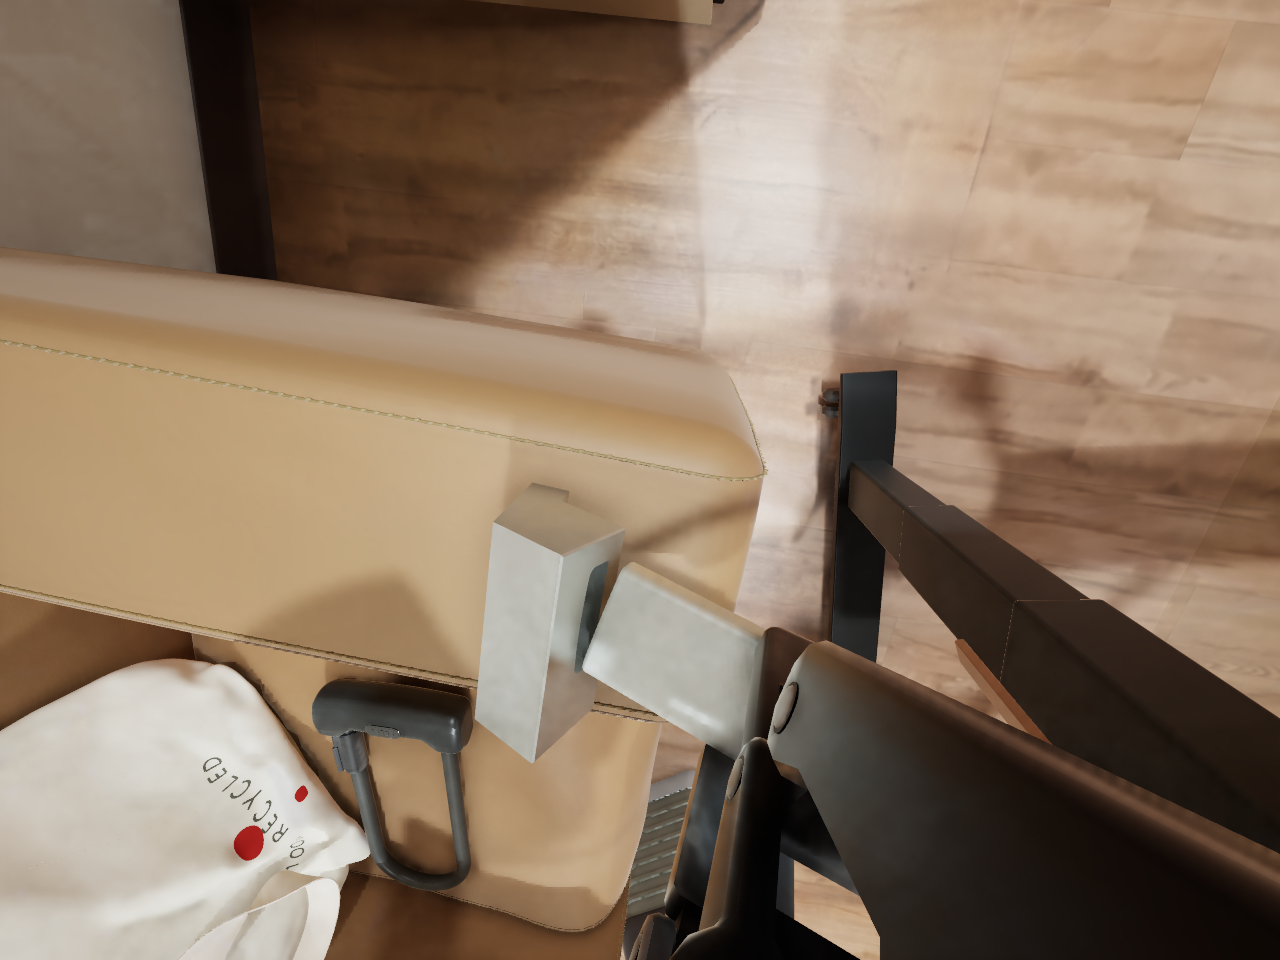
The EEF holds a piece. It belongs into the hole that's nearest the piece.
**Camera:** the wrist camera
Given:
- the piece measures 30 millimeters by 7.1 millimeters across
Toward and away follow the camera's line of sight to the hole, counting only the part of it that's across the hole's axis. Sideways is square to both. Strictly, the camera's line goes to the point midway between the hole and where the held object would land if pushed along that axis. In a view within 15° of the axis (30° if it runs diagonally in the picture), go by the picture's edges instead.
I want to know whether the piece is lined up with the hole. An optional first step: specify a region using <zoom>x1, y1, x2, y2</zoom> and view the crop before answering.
<zoom>530, 540, 770, 780</zoom>
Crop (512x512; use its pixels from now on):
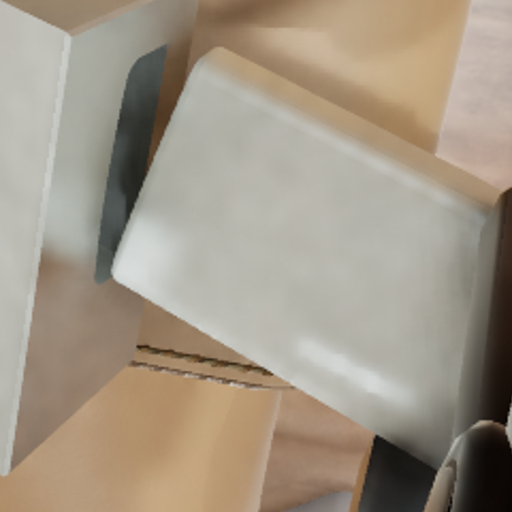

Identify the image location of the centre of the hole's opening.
(128, 169)

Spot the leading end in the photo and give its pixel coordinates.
(156, 162)

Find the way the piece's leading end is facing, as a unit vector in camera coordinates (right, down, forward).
[-0.88, -0.41, 0.24]

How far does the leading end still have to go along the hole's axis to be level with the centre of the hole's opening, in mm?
3 mm

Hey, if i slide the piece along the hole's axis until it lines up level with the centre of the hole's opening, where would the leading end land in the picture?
(136, 151)

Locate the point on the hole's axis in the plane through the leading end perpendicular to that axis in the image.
(148, 181)

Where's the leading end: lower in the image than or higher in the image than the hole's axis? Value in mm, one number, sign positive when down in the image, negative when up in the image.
-2

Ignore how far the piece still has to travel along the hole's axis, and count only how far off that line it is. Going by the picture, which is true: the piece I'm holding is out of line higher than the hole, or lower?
higher

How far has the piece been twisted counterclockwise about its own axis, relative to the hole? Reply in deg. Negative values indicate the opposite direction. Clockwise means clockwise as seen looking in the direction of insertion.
-10

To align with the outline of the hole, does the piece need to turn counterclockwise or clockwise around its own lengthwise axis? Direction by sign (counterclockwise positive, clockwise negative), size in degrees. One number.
+10

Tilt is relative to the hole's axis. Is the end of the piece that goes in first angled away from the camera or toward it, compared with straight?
toward

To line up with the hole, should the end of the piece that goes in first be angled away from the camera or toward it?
away
